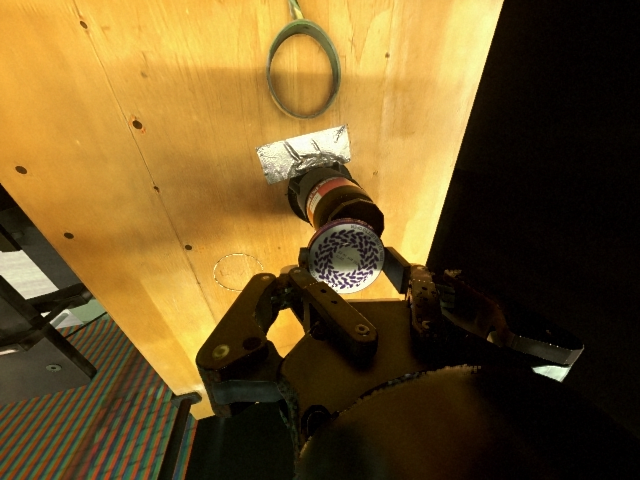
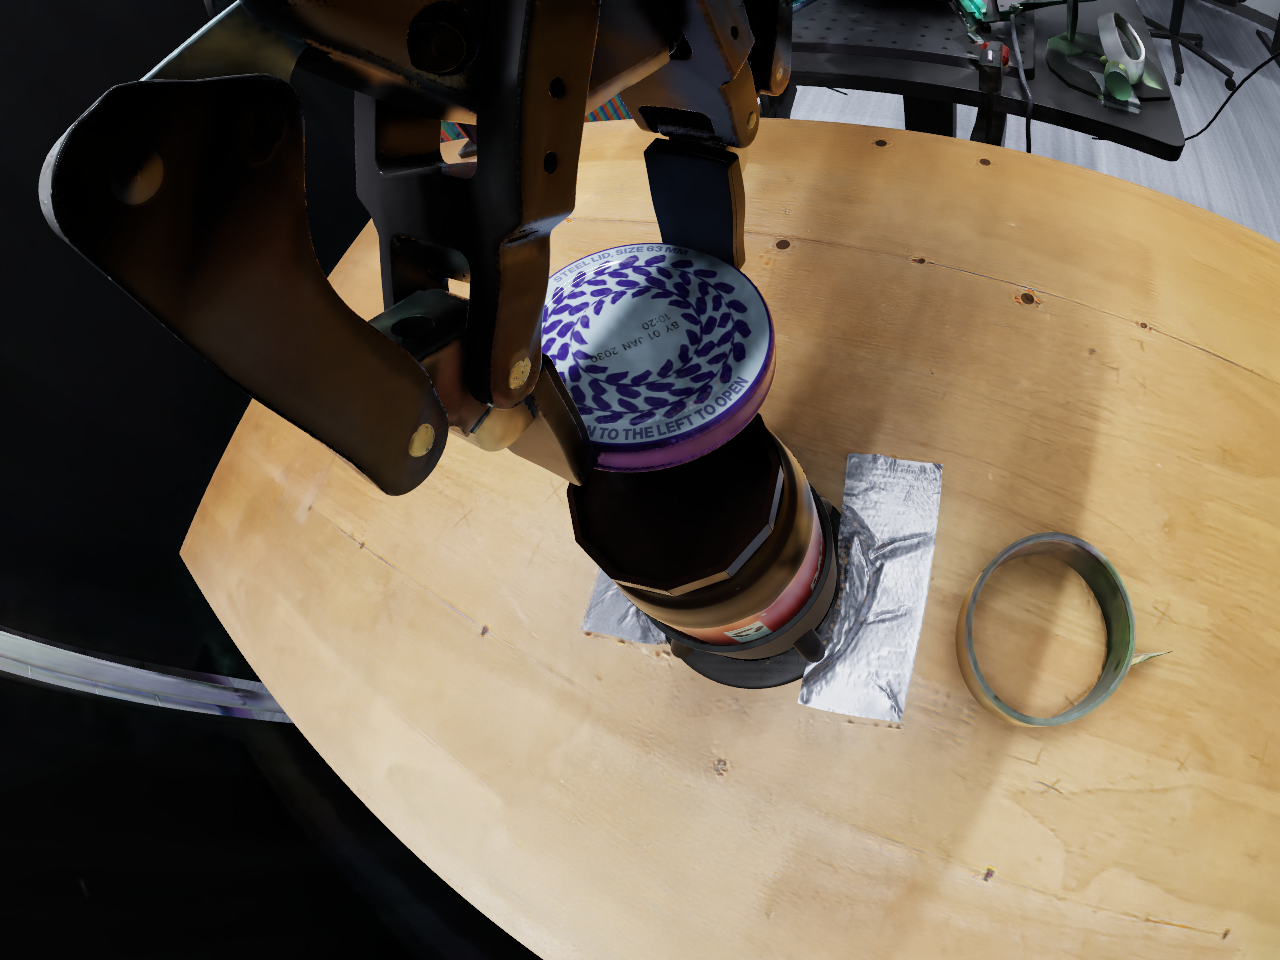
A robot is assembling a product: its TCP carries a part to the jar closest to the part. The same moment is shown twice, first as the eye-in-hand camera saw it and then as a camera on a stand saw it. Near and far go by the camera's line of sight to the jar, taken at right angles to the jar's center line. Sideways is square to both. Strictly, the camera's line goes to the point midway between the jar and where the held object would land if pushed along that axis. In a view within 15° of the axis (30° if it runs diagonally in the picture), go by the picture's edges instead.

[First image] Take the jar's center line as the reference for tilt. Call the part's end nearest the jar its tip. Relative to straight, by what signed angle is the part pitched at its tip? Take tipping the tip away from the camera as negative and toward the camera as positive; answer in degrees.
-13.5°
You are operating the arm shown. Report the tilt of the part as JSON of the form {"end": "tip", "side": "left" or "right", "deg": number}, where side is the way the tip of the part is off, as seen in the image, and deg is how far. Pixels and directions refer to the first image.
{"end": "tip", "side": "right", "deg": 2.0}
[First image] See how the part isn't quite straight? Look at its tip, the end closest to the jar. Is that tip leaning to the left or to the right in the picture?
Right
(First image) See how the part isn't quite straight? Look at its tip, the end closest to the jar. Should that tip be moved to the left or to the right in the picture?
Left
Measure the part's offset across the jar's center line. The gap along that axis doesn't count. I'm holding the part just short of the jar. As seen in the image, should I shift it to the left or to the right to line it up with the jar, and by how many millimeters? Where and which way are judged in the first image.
To the right, 22.5 mm
